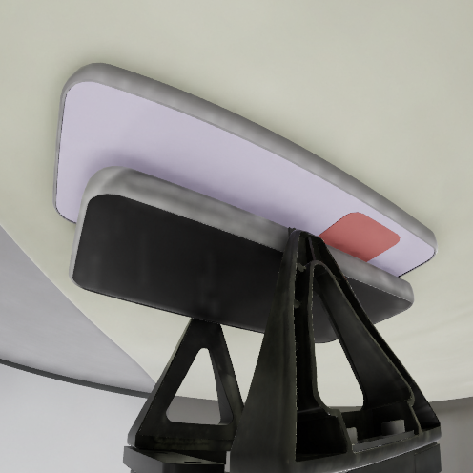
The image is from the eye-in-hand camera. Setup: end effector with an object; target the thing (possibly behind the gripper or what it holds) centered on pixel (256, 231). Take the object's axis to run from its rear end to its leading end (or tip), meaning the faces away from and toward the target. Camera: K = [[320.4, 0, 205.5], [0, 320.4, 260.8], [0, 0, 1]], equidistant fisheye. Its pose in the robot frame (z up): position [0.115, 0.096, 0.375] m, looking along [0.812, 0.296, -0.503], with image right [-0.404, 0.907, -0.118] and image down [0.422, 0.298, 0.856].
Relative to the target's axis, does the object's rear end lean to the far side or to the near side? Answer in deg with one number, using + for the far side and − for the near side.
-1
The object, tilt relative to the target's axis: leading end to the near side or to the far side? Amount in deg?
1° to the far side
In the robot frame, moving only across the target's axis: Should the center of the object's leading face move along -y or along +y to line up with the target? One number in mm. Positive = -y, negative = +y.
12.8
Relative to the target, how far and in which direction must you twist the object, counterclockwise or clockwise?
Twist it 2° counterclockwise.
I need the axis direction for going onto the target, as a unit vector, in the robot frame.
[0.00, 0.00, -1.00]
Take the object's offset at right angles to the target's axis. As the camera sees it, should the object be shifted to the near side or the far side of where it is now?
the near side
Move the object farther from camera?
No
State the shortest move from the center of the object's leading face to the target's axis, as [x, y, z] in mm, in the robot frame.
[-21.3, -12.8, 0.0]
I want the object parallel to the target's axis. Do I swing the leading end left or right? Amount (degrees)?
3° right
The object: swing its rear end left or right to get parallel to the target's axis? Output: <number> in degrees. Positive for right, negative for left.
-3
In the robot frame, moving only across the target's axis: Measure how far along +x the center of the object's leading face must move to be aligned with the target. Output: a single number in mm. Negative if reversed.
-21.3
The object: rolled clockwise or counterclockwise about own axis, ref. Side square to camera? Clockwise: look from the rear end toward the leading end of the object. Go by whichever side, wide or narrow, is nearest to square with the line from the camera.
clockwise
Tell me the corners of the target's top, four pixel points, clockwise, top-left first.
x=62, y=65, x=447, y=252, x=336, y=309, x=50, y=217
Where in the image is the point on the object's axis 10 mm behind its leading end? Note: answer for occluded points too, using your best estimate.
x=255, y=297
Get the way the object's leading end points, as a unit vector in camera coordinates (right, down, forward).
[0.07, -0.85, 0.52]
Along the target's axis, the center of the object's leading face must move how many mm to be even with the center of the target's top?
7.0 mm
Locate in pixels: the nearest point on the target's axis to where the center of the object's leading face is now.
x=256, y=246
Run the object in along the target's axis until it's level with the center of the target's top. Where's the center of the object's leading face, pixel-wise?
x=256, y=263
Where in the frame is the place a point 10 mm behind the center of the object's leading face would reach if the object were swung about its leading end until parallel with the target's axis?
x=254, y=297
